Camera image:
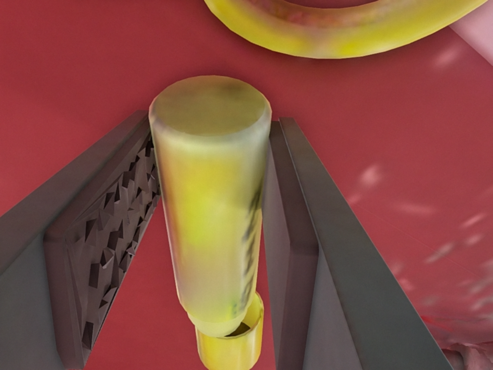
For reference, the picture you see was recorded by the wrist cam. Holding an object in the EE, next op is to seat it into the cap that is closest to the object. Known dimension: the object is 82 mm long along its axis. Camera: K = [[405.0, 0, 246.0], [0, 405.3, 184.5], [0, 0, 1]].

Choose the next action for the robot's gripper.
Swing the object's back end 4.5° further from the camera, pivoting on its leading end. Move the object 3.8 mm to the right and 2.2 mm further from the camera. Then push it straight in.
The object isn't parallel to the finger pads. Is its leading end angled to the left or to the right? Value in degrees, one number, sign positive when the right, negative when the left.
1.0
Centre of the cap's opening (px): (228, 308)
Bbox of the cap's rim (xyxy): [197, 283, 259, 336]
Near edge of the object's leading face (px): (218, 337)
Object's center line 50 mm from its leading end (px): (214, 213)
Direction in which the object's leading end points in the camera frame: [-0.03, 0.72, 0.70]
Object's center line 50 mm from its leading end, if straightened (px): (211, 202)
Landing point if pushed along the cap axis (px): (217, 314)
